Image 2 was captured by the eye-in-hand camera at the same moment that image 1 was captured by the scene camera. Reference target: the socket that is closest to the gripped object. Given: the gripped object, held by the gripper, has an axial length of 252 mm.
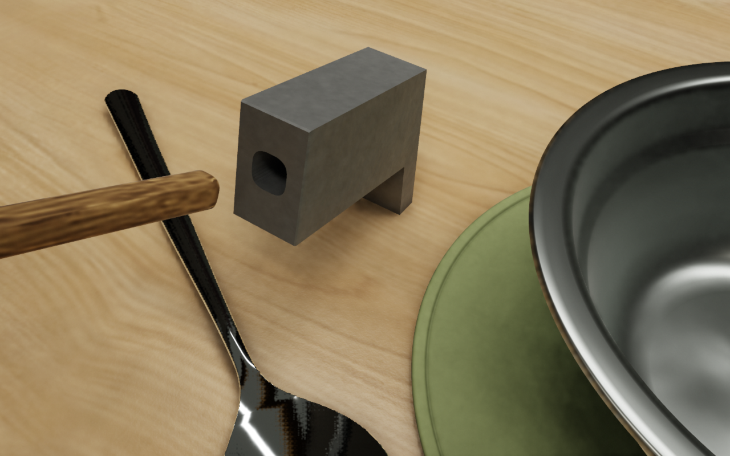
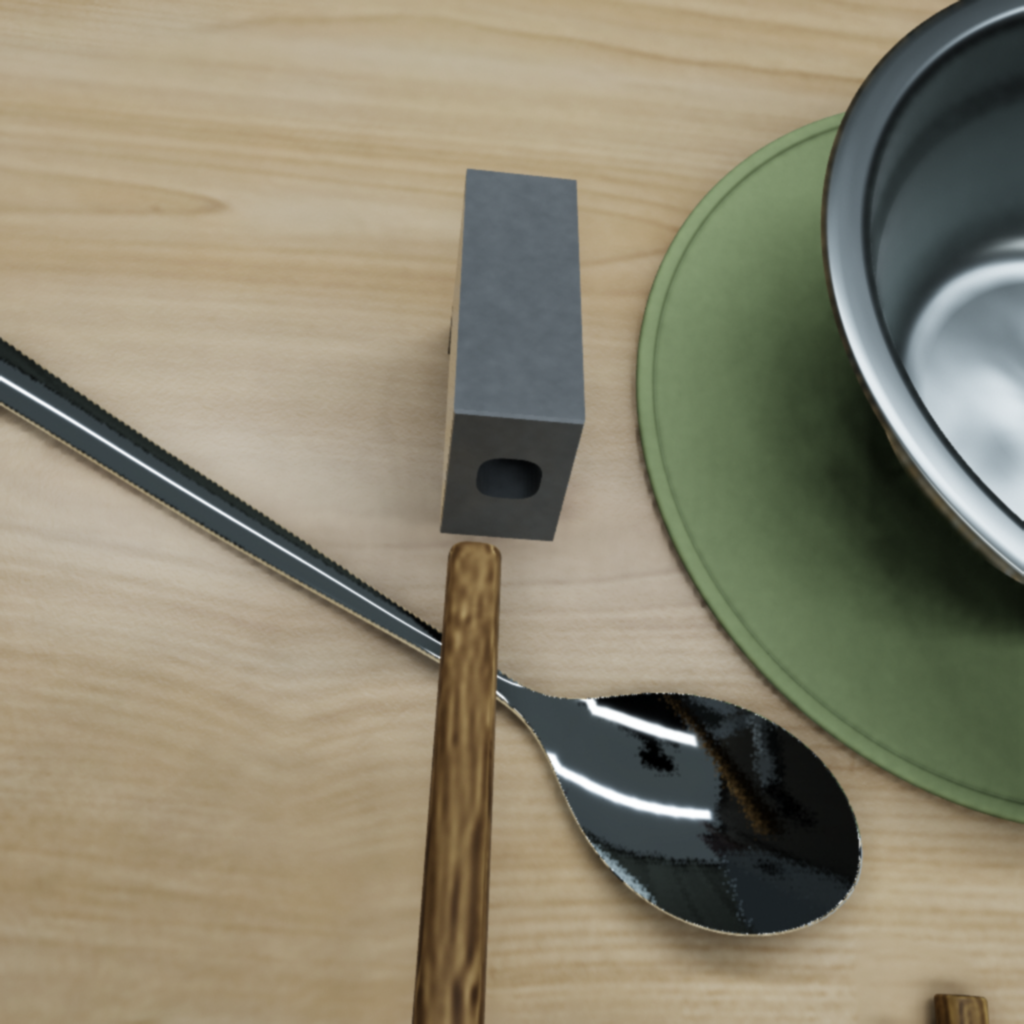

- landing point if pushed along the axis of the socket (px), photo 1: [252, 164]
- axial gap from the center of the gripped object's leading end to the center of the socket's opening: 14.4 mm
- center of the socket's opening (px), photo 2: [508, 479]

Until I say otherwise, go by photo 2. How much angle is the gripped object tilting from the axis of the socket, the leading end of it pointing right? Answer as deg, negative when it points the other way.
1
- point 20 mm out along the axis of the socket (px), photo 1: [204, 210]
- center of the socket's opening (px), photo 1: [268, 173]
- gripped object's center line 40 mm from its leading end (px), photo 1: [25, 228]
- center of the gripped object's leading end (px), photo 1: [206, 189]
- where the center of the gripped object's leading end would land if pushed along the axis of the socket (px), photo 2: [477, 475]
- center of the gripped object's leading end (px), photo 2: [474, 558]

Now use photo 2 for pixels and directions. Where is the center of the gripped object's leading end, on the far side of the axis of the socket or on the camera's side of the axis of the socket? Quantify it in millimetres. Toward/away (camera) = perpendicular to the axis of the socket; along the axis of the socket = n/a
camera's side, 0.6 mm

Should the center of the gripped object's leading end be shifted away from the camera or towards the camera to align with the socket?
away

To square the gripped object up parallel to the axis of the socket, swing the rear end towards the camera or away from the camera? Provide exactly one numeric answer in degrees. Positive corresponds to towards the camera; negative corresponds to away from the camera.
-14

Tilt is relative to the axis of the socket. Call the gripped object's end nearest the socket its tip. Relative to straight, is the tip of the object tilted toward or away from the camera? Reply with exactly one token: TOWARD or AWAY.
AWAY
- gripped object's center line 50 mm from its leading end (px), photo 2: [455, 886]
